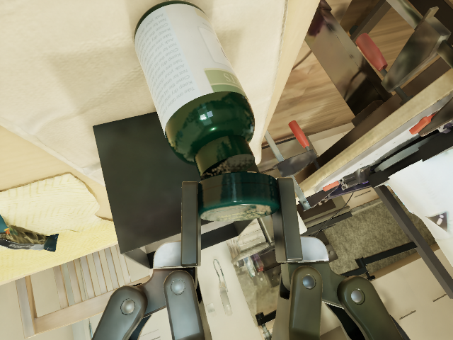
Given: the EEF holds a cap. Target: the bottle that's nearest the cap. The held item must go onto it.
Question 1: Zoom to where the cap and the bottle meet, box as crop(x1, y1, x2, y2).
crop(190, 110, 310, 230)
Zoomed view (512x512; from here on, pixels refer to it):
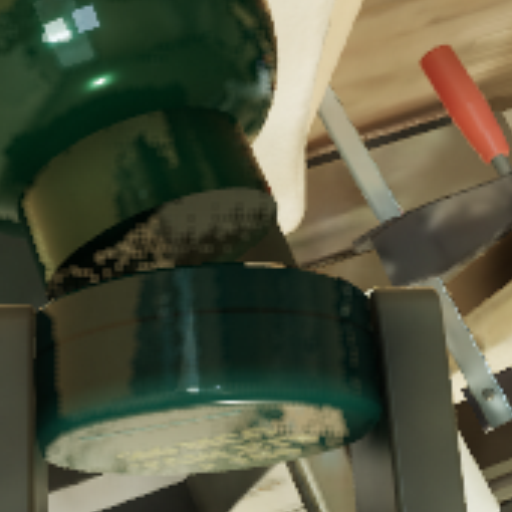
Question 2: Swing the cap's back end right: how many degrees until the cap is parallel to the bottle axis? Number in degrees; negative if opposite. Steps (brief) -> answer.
Leading end at (196, 322)
10 mm back along its center line: (203, 407)
If it were straight, that would be at (229, 401)
The difference has a component of 25.4 px left
At about 8.87 px/mm, that's 25.4 / 8.87 = 2.9 mm
Its back end leans asin(2.9 / 10) = 17° that way, so its leading end points right
Answer: 17
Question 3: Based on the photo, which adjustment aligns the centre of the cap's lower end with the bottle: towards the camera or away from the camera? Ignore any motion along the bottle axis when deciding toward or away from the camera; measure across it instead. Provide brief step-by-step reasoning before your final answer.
Leading end at (196, 322), bottle at (163, 254)
Gap along the axis ≈ 10.8 mm
Pushed straight on, it lands at (162, 242)
Its miss has a component of 11.8 px towards the camera
Scale that way ≈ 2.91 px/mm
Offset = 11.8 / 2.91 = 4.1 mm
Answer: Away
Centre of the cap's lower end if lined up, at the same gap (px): (196, 333)
